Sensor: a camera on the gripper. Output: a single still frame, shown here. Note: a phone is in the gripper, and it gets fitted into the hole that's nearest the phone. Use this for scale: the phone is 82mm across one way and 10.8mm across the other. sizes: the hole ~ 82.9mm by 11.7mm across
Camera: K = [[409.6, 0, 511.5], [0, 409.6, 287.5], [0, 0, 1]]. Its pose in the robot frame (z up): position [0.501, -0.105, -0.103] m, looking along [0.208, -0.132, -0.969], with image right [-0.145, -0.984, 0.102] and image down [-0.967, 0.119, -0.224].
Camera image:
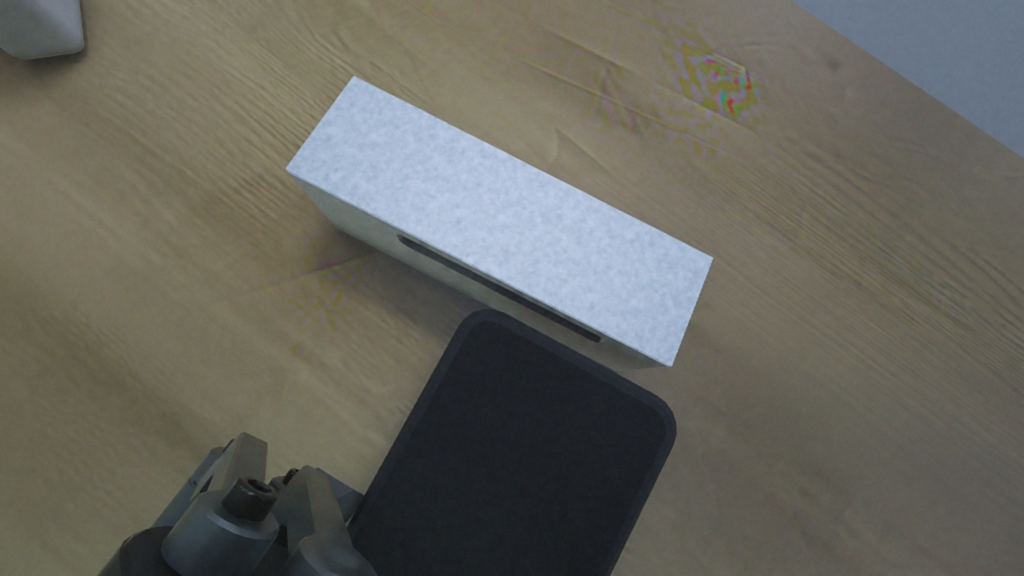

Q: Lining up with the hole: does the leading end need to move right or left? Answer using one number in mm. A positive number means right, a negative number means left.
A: -35

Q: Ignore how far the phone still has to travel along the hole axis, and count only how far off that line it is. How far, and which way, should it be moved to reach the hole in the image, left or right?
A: 35 mm left

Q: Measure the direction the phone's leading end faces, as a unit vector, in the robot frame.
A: [0.80, -0.59, 0.16]

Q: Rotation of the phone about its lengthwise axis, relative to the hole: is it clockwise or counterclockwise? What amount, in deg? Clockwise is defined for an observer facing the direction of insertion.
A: Counterclockwise, 4 degrees

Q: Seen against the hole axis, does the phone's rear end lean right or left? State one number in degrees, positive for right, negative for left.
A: -2

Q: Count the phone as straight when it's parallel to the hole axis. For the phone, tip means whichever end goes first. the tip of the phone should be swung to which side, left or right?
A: left

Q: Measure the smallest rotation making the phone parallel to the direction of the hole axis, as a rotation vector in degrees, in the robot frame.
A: [5, 7, 1]

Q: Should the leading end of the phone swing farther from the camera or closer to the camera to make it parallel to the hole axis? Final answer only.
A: Farther

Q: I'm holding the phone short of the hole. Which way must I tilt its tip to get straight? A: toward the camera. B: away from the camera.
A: B

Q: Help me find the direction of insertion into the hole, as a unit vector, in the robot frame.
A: [0.82, -0.57, 0.00]
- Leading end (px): x=577, y=352
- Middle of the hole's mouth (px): x=499, y=289
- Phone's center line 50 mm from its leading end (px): x=509, y=484
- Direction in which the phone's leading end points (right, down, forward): [0.48, -0.87, 0.09]
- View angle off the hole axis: 77 degrees
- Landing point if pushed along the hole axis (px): x=587, y=332
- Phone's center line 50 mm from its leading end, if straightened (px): x=514, y=493
